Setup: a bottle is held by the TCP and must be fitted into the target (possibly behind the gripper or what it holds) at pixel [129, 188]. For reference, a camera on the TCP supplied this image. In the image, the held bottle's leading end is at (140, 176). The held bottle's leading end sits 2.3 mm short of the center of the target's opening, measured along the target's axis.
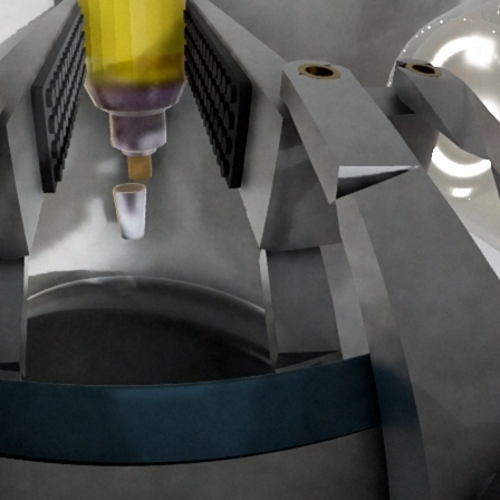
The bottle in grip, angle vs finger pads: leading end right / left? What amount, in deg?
2° right

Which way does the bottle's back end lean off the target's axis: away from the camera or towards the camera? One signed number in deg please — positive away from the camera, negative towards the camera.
-7

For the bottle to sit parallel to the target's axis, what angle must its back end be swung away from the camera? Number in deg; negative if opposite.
7

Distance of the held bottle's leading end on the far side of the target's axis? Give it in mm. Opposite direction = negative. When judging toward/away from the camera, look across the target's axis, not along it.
5.1

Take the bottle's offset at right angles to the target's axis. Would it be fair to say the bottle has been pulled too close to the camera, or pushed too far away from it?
pushed

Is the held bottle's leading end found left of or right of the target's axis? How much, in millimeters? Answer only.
3.7 mm right

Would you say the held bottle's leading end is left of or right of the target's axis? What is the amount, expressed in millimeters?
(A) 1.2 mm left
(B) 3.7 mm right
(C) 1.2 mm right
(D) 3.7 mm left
B

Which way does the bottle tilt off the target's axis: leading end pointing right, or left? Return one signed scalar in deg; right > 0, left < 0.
-1

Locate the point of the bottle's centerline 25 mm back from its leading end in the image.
(136, 101)

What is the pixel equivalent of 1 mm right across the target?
3.2

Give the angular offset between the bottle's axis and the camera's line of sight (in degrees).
68

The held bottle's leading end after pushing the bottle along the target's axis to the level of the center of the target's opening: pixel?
(140, 182)

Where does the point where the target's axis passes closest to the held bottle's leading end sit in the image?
(129, 181)

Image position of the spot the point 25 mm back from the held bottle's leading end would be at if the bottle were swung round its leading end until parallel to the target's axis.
(135, 100)
